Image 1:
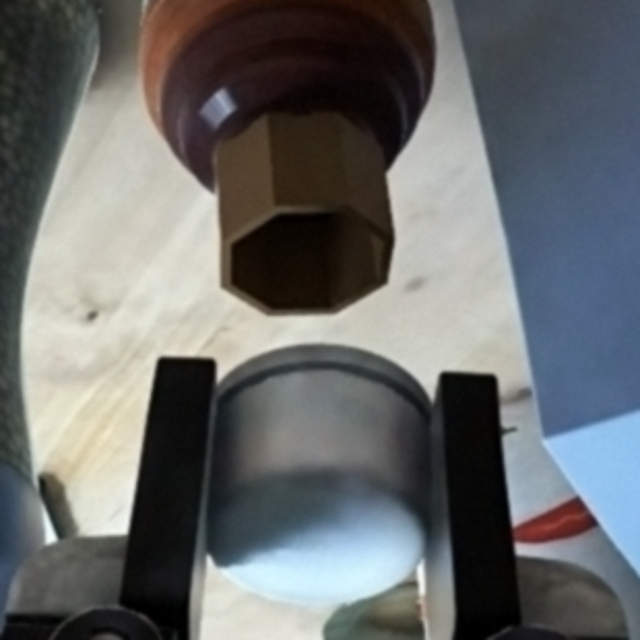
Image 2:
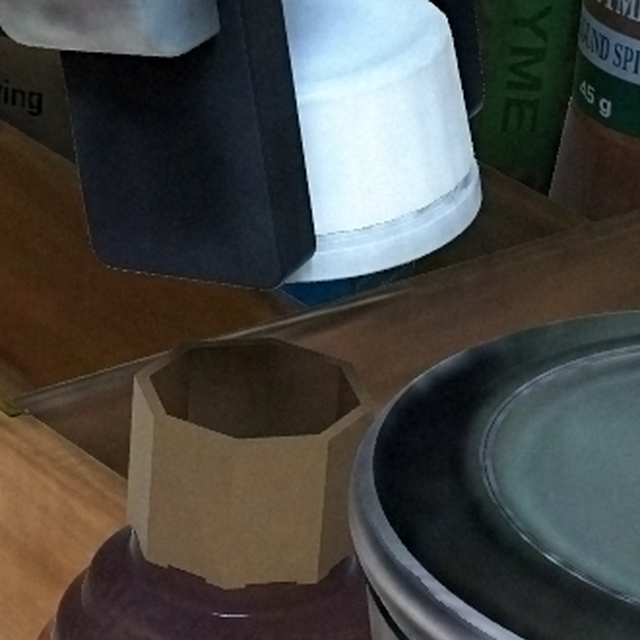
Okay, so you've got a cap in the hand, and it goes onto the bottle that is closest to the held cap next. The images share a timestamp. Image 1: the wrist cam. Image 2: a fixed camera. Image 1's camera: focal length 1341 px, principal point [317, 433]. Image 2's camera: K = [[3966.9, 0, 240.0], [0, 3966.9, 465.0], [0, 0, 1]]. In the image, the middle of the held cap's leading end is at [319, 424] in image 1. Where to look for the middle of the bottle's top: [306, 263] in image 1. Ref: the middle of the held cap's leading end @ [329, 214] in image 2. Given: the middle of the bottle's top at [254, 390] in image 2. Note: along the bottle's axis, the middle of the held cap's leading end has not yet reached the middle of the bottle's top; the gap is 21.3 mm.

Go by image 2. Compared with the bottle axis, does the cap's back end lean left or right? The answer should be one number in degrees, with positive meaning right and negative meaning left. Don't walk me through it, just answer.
-11

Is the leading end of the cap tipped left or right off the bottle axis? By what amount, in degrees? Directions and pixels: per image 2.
right, 11°

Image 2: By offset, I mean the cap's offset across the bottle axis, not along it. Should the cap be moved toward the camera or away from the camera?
away from the camera

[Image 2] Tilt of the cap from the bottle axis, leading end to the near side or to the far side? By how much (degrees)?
far side, 1°

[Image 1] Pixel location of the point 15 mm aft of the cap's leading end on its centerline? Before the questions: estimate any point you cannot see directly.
[317, 515]

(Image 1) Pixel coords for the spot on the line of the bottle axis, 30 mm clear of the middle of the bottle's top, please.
[324, 455]

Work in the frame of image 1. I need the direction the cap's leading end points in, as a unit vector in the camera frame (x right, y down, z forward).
[0.02, -0.75, 0.66]

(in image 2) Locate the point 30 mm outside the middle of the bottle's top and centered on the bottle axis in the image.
[274, 117]

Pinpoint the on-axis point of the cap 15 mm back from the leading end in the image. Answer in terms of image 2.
[310, 74]

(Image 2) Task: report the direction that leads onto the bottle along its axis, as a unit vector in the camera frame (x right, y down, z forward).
[-0.06, 0.88, 0.47]

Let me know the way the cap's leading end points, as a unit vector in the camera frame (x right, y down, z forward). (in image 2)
[0.13, 0.87, 0.47]

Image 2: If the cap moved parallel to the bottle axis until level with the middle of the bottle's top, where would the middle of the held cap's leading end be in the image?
[314, 407]

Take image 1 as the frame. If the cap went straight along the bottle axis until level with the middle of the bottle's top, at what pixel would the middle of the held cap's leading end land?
[307, 294]

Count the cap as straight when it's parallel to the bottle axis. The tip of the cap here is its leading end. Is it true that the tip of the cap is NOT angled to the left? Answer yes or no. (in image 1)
yes

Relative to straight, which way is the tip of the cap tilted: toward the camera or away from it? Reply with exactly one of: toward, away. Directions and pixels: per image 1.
away
